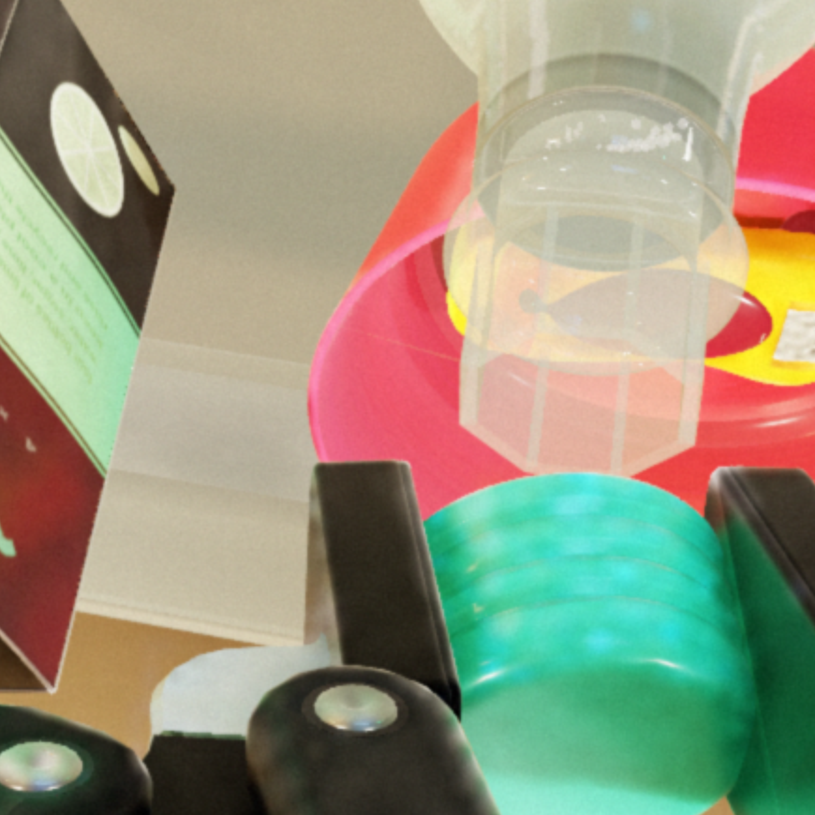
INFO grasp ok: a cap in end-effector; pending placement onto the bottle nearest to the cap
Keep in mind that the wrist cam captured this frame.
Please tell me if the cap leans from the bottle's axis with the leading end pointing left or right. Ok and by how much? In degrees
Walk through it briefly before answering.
Leading end at [548, 579]
10 mm back along its center line: [567, 685]
If it were straight, that would be at [536, 689]
The difference has a component of 30.9 px right
At about 14.01 px/mm, that's 30.9 / 14.01 = 2.2 mm
Its tail end leans asin(2.2 / 10) = 13° that way, so its leading end points left
So: left, 13°

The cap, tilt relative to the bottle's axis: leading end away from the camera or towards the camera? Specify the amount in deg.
away, 4°

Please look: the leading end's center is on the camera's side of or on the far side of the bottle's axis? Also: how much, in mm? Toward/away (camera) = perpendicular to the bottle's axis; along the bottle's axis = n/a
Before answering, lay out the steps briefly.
Leading end at [548, 579], bottle at [578, 404]
Gap along the axis ≈ 19.3 mm
Pushed straight on, it lands at [569, 388]
Its miss has a component of 15.0 px towards the camera
Scale that way ≈ 8.0 px/mm
Offset = 15.0 / 8.0 = 1.9 mm
So: camera's side, 1.9 mm

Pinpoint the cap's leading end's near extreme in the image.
[558, 464]

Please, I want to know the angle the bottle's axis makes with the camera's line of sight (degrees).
50°

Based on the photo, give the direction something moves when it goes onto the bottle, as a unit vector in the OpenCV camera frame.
[0.21, -0.76, 0.61]

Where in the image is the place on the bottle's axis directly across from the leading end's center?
[557, 594]
